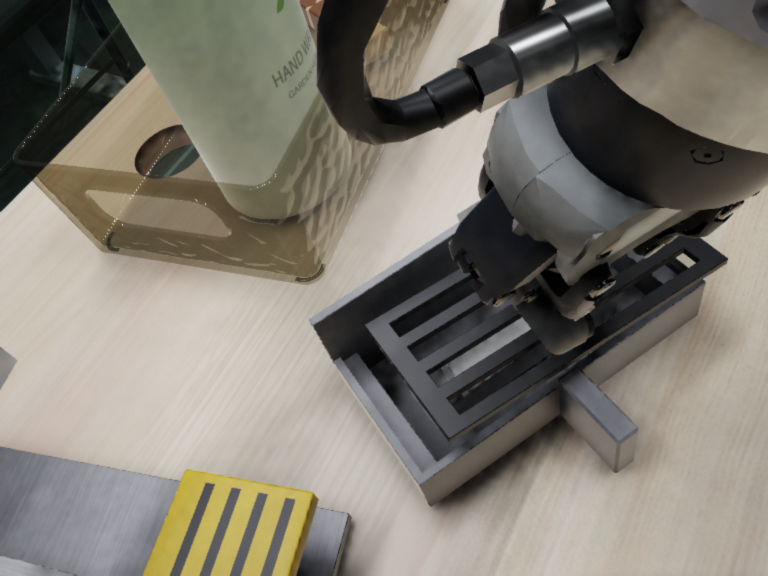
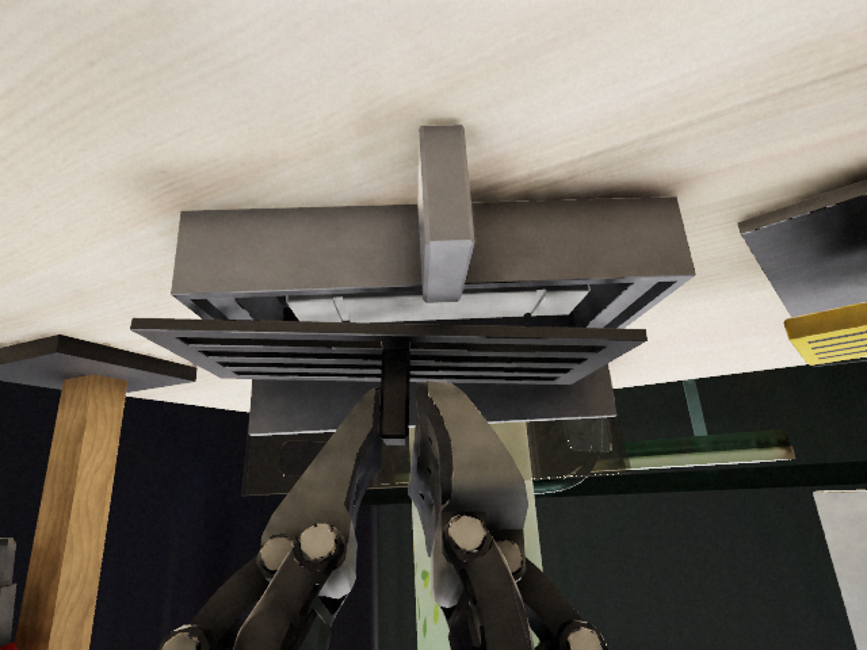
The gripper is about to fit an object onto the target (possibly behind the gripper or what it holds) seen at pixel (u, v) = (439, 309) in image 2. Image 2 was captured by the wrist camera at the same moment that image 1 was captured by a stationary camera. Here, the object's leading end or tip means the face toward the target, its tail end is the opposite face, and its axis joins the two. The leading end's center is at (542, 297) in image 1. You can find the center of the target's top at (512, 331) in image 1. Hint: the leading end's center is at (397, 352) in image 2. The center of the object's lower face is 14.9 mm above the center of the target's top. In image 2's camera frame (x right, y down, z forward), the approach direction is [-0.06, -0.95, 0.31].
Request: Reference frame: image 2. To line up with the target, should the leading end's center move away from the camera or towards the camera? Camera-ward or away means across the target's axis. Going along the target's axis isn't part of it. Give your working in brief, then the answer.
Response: Image 2: leading end at (397, 352), target at (439, 309)
Image 1: leading end at (542, 297), target at (512, 331)
Let g be the gap along the axis, d the offset away from image 2's camera, and s the offset to the right in image 2
s ≈ -14.2 mm
In image 2 it looks 12.7 mm out along the axis: 0.94 g + 0.34 d + 0.02 s = 12.7
In image 1 it looks 13.7 mm across the axis (right is positive): -0.53 d - 0.85 s = 13.7
Solving: g = 14.9 mm, d = -3.1 mm
So: away
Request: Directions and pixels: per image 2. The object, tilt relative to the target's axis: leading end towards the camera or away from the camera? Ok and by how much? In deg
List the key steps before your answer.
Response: If it were straight, the object would be seen about 75° from end-on
It's seen about 76° from end-on
Its tail end leans 76 - 75 = 1° away from the camera, so its leading end points towards the camera
So: 1 degree towards
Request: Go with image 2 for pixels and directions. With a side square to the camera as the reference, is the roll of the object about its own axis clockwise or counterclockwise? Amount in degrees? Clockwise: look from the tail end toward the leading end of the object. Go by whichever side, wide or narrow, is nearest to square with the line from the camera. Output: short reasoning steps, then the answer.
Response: Across its leading end, its midline runs from (185, 348) to (601, 356)
Square to the camera, that would run from (183, 347) to (599, 358)
So it's rolled about 2° counterclockwise
So: 2 degrees counterclockwise
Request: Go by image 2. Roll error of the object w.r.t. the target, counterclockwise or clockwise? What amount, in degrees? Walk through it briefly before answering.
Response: Across its leading end, its midline runs from (185, 348) to (601, 356)
Matched to the target, that would run from (187, 349) to (602, 356)
So it's rolled about 1° clockwise
So: 1 degree clockwise
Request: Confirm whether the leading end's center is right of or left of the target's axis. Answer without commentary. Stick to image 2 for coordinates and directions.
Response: left
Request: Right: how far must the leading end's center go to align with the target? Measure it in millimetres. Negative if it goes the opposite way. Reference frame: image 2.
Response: 14.2
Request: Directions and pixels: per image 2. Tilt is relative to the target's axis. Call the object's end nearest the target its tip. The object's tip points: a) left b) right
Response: b
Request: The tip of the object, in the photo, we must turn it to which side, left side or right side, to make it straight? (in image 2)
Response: left
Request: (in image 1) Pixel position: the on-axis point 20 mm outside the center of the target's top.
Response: (508, 305)
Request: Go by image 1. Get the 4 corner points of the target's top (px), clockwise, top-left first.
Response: (437, 353), (552, 275), (588, 308), (468, 392)
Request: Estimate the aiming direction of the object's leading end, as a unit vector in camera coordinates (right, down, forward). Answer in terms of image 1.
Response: [0.18, 0.61, 0.77]
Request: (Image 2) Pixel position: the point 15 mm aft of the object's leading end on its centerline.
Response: (396, 400)
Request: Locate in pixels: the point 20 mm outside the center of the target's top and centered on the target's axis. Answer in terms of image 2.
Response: (443, 368)
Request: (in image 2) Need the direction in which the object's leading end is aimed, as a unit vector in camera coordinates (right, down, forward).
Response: [0.01, -0.95, 0.30]
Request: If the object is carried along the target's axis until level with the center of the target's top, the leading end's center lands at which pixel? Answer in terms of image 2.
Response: (396, 308)
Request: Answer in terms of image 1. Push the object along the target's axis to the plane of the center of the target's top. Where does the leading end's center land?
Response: (544, 317)
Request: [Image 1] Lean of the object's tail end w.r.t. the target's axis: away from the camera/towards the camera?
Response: away
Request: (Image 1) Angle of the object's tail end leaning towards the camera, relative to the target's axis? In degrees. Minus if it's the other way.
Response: -3
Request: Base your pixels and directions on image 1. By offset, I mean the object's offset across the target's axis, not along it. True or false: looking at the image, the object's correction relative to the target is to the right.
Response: False
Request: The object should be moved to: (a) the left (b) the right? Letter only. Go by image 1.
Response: a
